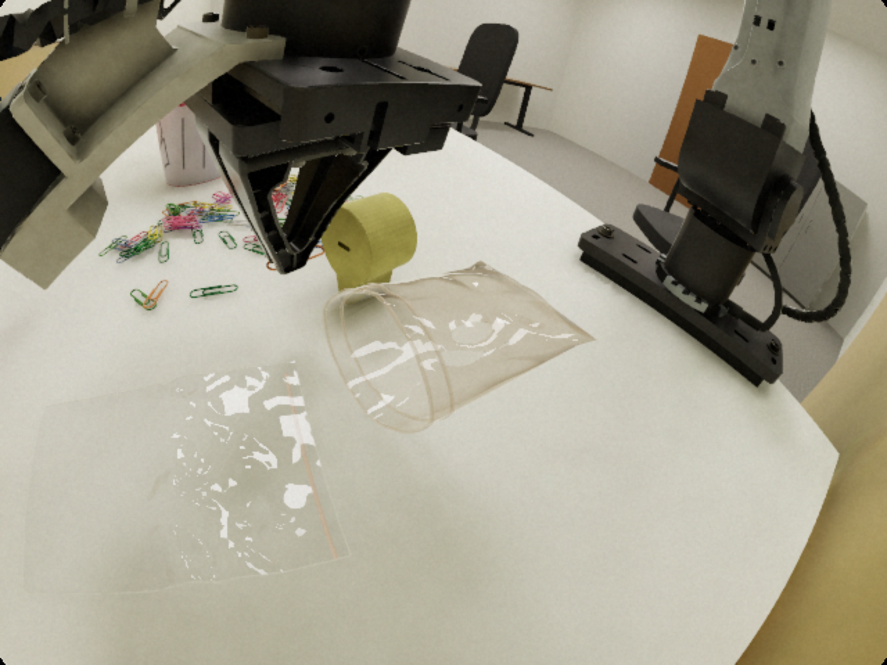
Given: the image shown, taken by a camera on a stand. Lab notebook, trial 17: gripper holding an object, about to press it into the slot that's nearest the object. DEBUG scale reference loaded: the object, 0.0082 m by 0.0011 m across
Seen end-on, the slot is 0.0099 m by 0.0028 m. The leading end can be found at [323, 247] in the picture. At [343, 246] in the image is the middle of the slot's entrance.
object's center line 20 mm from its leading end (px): [288, 260]
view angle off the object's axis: 60°
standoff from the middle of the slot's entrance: 11.0 mm
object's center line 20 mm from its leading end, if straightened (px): [288, 261]
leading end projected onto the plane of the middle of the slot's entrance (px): [340, 241]
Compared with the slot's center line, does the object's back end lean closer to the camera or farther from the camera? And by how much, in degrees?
1° closer
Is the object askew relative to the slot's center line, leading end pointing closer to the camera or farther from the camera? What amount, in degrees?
1° farther
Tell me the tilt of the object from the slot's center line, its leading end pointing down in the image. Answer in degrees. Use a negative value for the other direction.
1
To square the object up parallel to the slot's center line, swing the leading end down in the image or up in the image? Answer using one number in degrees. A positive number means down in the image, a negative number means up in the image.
-1
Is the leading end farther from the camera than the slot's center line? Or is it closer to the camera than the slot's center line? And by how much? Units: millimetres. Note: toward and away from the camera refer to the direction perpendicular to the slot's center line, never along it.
0.9 mm farther
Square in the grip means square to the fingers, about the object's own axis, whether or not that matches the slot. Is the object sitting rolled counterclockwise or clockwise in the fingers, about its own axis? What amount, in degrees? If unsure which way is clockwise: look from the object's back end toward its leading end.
Unclear from this view: somewhere between 5° clockwise and 33° counterclockwise. A closer look or another angle would help.
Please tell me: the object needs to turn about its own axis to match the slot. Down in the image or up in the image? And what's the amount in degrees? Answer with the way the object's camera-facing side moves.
Unclear from this view: probably between 20° up and 17° down. A closer look or another angle would help.
